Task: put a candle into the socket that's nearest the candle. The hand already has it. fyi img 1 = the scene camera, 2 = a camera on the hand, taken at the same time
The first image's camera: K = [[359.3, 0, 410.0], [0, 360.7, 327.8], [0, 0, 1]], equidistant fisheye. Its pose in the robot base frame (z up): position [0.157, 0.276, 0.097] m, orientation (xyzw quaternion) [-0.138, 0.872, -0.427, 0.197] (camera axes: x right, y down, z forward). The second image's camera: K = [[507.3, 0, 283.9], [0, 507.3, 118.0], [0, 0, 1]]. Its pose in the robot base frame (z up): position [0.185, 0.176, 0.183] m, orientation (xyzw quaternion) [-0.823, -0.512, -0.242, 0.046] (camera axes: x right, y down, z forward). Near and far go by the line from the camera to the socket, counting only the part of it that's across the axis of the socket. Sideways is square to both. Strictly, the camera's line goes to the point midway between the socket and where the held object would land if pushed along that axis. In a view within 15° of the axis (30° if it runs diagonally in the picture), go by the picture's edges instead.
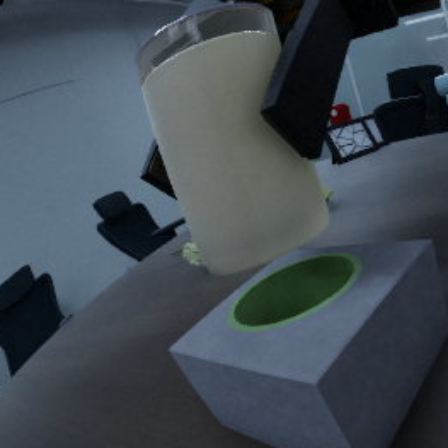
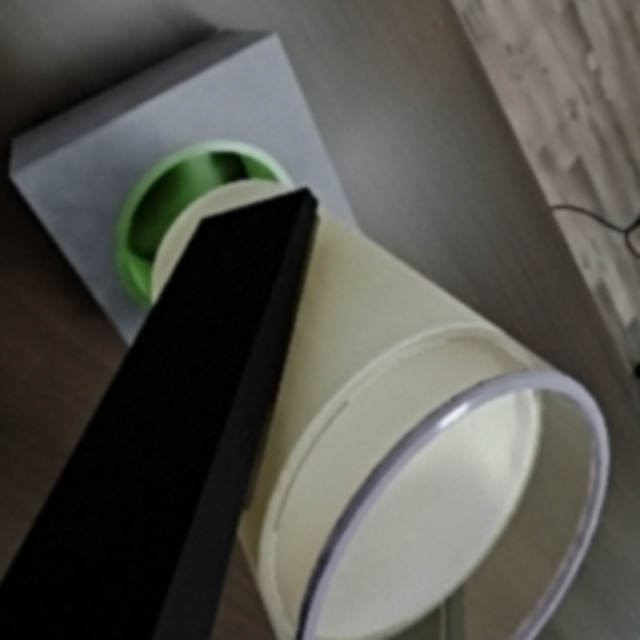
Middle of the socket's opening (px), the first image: (292, 286)
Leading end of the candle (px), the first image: (269, 244)
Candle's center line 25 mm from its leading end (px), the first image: (246, 182)
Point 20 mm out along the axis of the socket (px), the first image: (273, 240)
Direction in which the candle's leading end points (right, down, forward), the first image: [0.22, 0.81, 0.54]
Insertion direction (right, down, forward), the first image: [0.23, 0.80, 0.56]
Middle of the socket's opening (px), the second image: (214, 233)
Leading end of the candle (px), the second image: (243, 265)
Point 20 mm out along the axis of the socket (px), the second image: (239, 261)
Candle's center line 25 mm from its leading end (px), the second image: (281, 314)
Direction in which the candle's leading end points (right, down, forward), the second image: [-0.43, -0.19, 0.89]
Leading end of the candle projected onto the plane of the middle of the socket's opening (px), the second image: (219, 238)
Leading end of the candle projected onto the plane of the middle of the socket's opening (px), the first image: (287, 287)
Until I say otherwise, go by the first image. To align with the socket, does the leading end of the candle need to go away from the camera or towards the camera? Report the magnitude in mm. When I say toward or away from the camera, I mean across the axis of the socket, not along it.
1 mm towards
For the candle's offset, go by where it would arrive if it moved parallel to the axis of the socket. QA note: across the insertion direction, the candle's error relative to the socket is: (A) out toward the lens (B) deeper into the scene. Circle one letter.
B
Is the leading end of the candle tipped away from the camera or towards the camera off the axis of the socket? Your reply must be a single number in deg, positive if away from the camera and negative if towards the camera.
-1
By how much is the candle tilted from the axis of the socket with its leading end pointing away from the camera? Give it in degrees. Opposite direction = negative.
-1
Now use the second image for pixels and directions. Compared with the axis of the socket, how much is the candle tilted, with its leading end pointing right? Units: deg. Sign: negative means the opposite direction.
1
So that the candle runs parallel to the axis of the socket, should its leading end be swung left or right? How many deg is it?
1° left
